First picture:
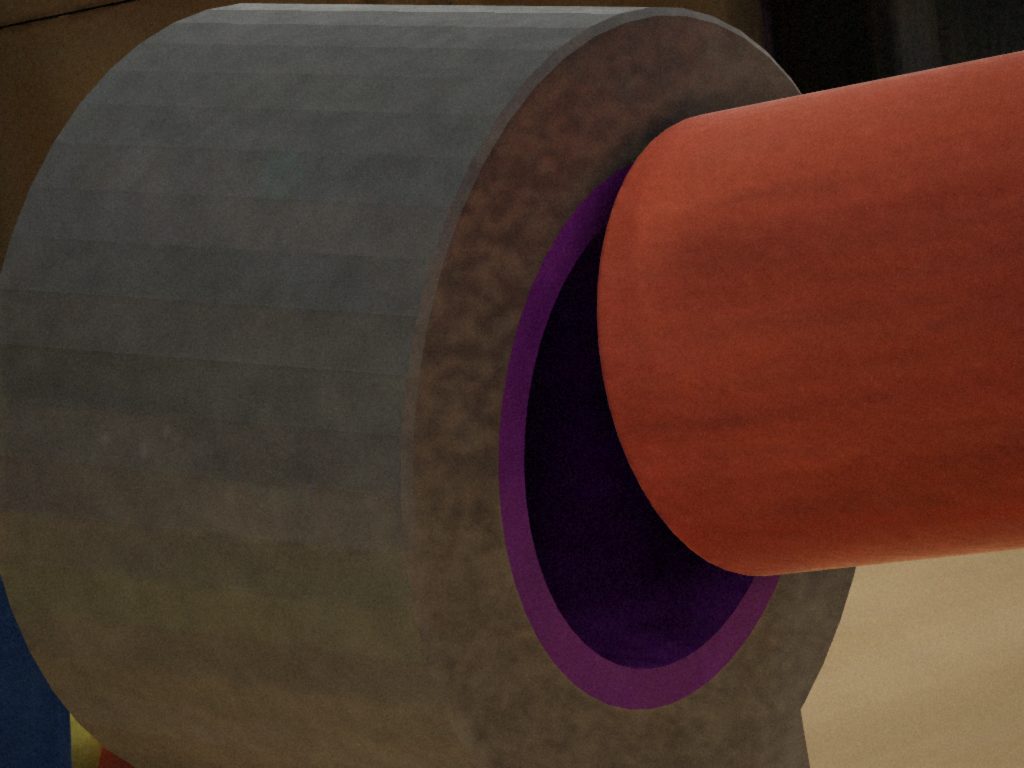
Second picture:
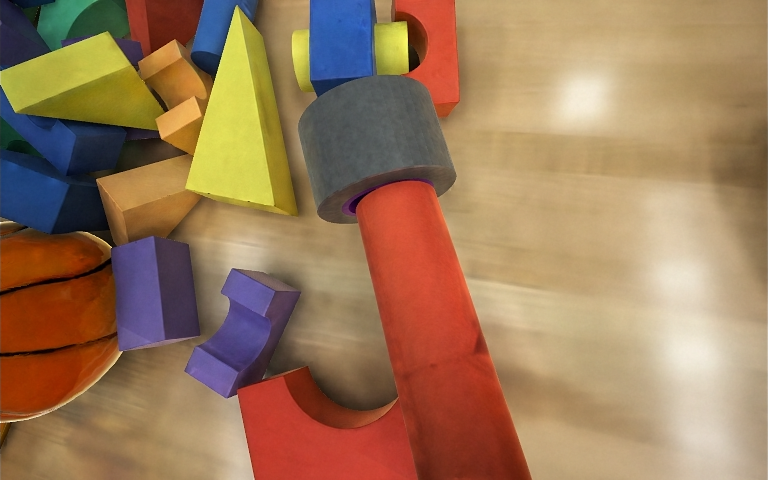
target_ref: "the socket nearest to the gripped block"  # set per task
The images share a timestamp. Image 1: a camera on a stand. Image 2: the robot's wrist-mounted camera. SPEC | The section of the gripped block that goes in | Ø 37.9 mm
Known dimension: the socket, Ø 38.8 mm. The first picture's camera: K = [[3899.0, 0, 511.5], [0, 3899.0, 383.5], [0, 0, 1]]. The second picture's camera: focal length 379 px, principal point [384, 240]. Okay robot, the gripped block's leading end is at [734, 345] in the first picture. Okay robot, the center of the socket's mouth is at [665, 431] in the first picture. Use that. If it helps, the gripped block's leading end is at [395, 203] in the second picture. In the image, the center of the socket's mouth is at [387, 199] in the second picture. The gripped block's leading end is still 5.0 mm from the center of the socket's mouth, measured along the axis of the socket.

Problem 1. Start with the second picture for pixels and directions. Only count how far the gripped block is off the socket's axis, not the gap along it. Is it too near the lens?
Yes
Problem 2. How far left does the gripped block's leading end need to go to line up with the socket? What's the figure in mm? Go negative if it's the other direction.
3
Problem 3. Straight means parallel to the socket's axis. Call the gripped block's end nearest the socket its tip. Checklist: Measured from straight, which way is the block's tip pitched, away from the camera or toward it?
The tip is pitched 11° away from the camera.
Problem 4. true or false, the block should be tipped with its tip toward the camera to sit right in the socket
true
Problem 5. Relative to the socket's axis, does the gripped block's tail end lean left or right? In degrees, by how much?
0°
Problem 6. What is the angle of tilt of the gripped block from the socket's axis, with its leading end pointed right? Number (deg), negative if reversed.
0
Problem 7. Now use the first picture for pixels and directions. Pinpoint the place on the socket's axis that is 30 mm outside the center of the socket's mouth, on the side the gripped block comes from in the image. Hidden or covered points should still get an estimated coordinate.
[992, 460]
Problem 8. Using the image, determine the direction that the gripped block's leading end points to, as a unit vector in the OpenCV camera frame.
[-0.78, 0.12, 0.61]
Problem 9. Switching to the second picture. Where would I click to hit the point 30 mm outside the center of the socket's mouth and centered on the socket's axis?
[404, 258]
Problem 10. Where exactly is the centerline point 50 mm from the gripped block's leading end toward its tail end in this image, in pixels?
[424, 307]
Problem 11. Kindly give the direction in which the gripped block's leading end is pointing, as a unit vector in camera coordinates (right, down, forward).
[-0.23, -0.90, 0.38]
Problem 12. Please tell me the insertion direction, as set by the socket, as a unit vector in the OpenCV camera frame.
[-0.26, -0.94, 0.21]
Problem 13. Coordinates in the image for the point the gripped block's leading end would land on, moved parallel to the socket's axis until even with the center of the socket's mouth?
[392, 193]
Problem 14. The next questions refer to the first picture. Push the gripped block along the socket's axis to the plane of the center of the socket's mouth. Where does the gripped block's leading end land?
[682, 342]
